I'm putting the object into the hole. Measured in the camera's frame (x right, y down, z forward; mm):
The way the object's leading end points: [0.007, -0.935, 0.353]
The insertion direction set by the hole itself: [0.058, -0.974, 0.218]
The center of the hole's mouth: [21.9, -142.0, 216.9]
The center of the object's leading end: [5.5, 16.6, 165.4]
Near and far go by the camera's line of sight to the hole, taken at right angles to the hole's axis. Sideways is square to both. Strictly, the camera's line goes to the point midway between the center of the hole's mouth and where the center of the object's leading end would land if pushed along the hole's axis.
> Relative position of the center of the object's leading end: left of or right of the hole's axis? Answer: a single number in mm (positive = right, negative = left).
-6.0

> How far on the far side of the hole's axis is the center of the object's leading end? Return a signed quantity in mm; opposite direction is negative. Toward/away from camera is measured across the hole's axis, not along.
-15.9

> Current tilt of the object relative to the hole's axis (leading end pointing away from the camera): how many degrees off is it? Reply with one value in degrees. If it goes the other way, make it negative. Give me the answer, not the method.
8

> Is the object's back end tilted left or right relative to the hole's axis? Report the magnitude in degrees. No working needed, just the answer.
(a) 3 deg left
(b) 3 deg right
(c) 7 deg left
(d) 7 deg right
b
